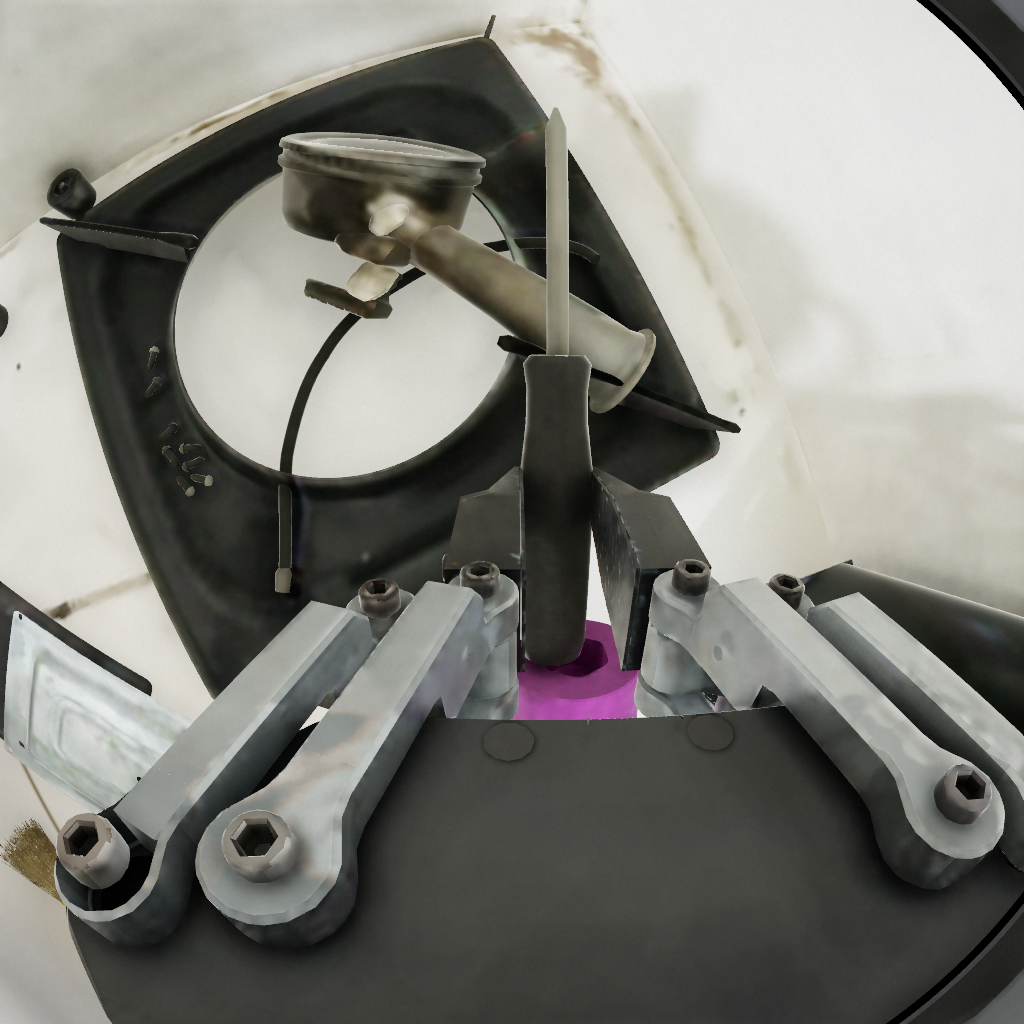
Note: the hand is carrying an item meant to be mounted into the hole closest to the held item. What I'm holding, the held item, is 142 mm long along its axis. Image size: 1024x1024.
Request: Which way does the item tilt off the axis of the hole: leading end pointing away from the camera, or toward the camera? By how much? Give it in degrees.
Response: 3.5° toward

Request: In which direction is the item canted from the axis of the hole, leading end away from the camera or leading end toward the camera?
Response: toward

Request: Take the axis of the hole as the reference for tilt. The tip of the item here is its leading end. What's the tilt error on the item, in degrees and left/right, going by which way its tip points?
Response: 3.1° left

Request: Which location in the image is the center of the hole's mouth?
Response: [574, 655]

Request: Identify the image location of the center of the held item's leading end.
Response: [550, 653]

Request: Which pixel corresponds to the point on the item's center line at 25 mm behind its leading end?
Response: [553, 573]

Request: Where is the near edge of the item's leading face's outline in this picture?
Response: [550, 670]

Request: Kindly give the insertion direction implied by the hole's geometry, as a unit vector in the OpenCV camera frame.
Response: [0.06, 0.93, 0.37]

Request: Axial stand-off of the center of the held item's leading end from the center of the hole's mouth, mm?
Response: 1.2 mm

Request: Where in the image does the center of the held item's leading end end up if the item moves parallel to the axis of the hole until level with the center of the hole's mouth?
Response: [551, 657]

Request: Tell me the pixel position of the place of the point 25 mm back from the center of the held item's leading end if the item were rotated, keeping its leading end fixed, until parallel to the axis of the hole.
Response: [548, 575]

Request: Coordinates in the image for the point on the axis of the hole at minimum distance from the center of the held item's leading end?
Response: [574, 652]

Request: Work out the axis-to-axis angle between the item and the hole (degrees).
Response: 4.7
